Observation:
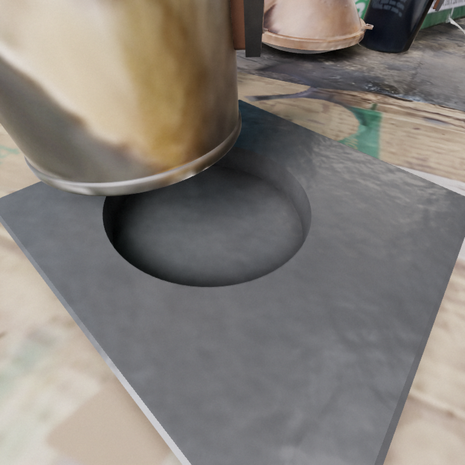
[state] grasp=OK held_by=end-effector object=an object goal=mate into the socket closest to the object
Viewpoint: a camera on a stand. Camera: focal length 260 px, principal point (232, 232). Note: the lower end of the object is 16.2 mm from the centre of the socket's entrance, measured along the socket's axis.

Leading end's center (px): (142, 134)
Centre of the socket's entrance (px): (210, 197)
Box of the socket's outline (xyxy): [102, 144, 311, 287]
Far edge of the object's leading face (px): (144, 96)
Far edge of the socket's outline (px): (198, 144)
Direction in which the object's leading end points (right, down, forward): [0.05, 0.66, 0.75]
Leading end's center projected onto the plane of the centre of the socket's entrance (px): (150, 174)
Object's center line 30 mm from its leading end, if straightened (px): (118, 23)
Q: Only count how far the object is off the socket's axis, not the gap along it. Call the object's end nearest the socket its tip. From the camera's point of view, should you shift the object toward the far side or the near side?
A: The near side
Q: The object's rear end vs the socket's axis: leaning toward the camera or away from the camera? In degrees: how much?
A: Away, 2°
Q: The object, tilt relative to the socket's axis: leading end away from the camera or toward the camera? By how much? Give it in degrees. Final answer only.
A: Toward, 2°
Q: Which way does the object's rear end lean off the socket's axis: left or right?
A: Left
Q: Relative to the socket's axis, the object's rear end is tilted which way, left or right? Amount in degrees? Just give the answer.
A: Left, 6°
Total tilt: 7°
